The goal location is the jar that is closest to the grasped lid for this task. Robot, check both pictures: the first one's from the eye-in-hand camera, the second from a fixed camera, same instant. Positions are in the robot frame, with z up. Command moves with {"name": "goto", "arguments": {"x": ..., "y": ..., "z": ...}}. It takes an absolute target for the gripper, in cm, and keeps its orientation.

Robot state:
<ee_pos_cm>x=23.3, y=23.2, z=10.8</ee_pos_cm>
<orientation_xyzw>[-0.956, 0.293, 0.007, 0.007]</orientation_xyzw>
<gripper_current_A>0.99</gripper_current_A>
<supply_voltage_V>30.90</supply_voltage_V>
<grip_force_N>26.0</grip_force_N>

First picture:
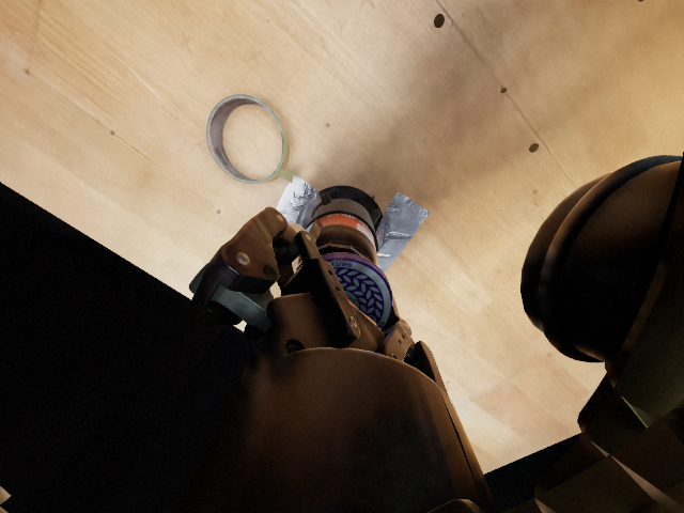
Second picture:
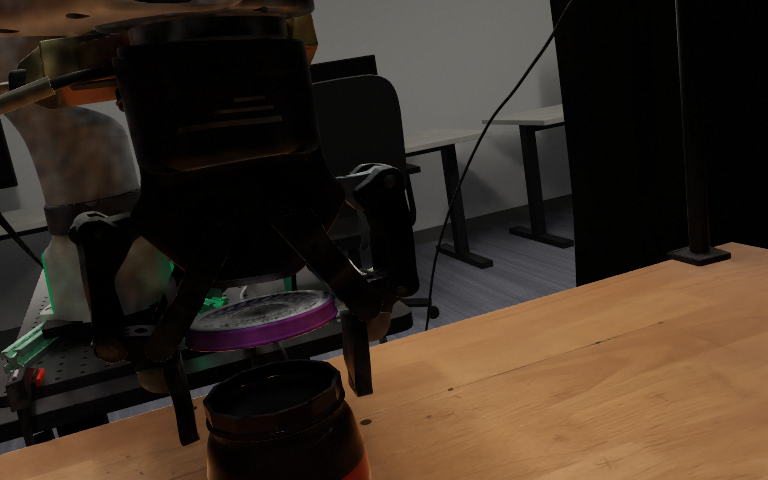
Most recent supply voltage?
30.90 V
